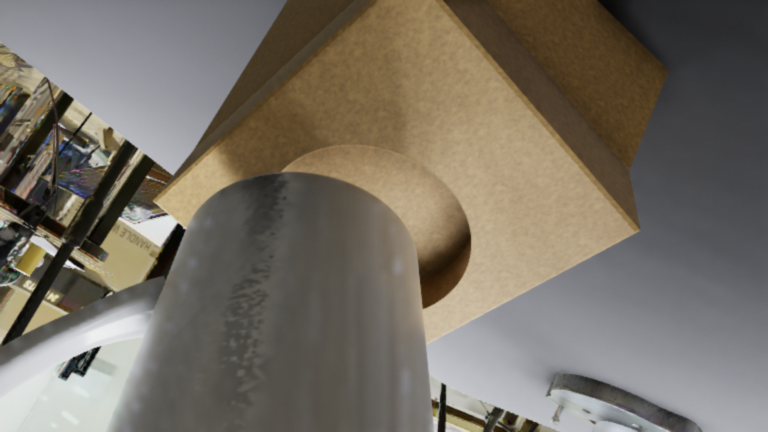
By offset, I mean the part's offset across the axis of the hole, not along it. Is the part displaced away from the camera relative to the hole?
No
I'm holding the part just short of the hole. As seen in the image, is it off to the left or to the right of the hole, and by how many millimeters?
To the left, 17.0 mm
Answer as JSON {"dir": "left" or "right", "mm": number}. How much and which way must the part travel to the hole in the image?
{"dir": "right", "mm": 17.0}
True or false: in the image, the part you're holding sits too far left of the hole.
True
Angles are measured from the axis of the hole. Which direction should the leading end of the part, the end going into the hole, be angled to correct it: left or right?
right
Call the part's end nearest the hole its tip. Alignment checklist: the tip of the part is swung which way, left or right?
left
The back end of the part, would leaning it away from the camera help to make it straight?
No
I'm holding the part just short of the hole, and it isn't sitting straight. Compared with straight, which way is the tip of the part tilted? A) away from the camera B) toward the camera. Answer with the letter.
B
